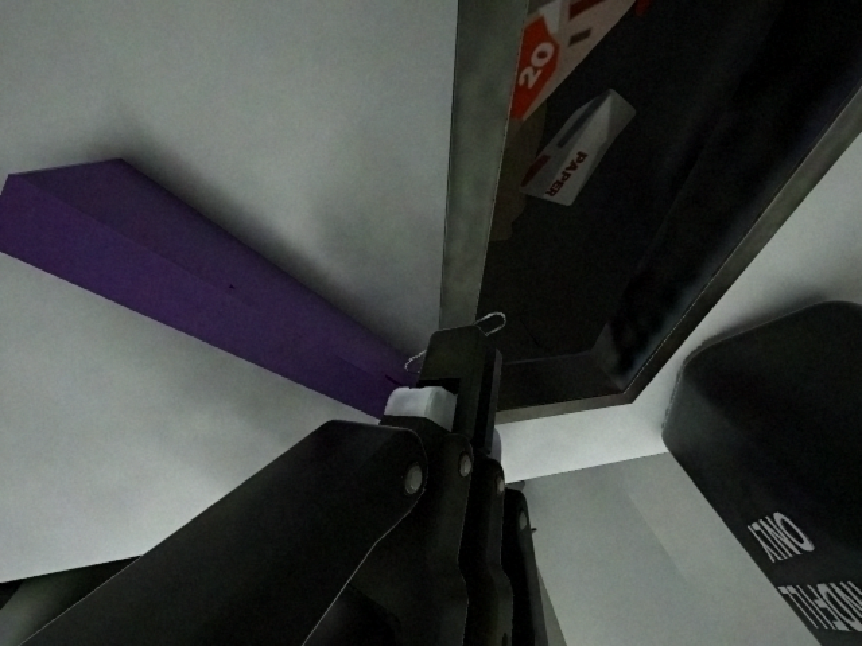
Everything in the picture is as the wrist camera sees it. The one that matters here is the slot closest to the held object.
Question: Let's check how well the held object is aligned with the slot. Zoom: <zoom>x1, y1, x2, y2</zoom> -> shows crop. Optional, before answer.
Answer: <zoom>330, 310, 470, 450</zoom>
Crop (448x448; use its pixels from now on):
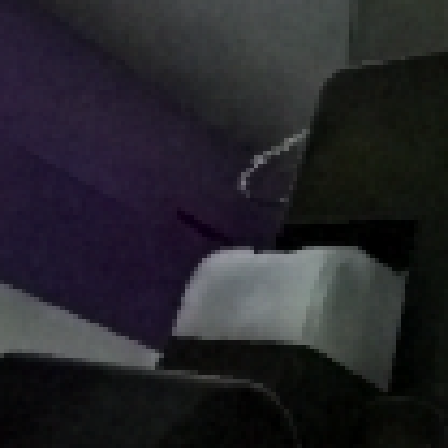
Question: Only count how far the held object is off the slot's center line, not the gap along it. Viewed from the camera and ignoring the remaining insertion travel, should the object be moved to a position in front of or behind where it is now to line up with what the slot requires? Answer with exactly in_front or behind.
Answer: in_front
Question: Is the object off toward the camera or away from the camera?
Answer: away from the camera
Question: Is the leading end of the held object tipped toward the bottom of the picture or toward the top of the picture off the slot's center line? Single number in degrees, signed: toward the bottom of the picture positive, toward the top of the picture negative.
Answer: -6
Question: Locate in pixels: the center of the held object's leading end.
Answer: (246, 198)
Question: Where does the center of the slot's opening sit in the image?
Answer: (205, 230)
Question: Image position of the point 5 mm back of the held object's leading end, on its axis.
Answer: (276, 181)
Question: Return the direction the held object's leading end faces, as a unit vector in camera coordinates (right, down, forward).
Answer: [-0.83, 0.49, 0.28]
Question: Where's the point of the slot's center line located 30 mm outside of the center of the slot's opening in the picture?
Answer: (381, 105)
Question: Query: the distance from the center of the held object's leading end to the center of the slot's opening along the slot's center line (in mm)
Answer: 6.4
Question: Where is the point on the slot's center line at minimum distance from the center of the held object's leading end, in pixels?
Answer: (241, 205)
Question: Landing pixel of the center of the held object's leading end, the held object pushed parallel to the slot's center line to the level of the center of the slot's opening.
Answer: (211, 222)
